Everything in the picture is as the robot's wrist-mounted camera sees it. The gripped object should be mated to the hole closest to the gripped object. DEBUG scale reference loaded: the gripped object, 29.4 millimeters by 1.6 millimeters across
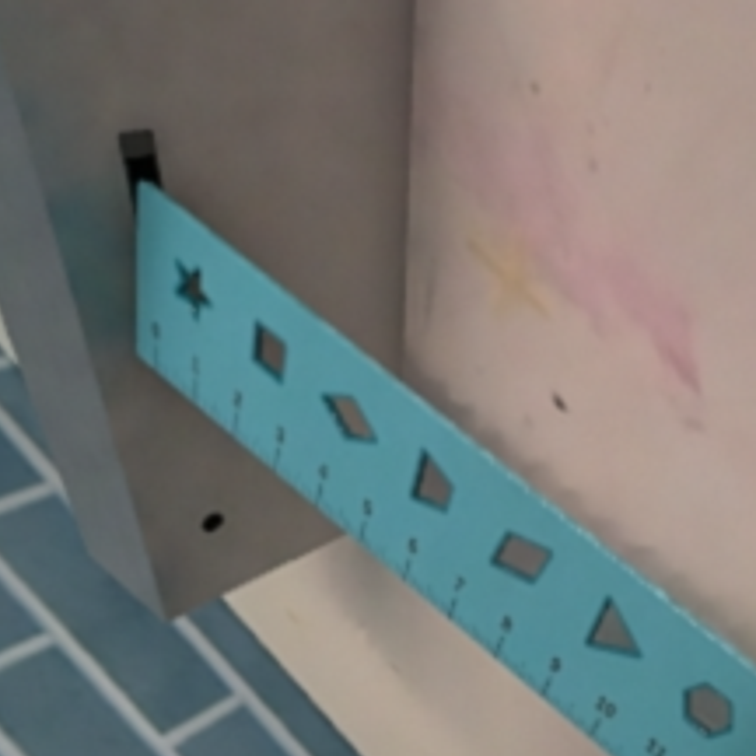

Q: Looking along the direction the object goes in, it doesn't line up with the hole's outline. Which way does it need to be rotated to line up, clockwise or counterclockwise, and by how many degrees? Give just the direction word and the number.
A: counterclockwise 11.7
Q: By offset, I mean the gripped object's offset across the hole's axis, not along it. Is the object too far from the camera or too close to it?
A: Too close to the camera, by 2.2 mm.
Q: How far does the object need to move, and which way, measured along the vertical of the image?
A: 3.6 mm toward the top
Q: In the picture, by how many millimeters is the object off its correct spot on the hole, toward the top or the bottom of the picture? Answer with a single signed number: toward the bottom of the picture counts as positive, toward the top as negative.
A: +3.6 mm
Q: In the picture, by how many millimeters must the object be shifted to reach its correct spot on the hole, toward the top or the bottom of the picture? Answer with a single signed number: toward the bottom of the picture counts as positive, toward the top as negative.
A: -3.6 mm
